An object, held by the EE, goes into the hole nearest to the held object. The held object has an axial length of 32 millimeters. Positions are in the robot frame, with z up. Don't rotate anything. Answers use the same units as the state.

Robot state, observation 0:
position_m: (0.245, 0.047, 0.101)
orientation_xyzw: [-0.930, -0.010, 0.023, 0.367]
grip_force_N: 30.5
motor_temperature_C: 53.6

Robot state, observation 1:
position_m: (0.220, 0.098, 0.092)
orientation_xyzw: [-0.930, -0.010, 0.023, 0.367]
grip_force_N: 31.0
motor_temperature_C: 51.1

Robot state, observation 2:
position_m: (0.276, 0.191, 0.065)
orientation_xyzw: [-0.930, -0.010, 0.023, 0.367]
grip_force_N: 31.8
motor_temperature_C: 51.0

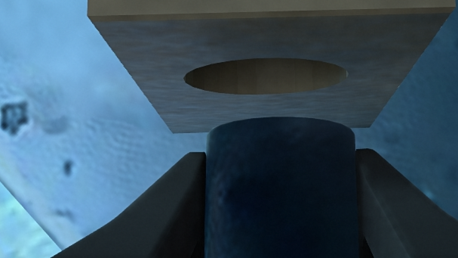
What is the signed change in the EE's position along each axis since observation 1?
(0.056, 0.093, -0.027)
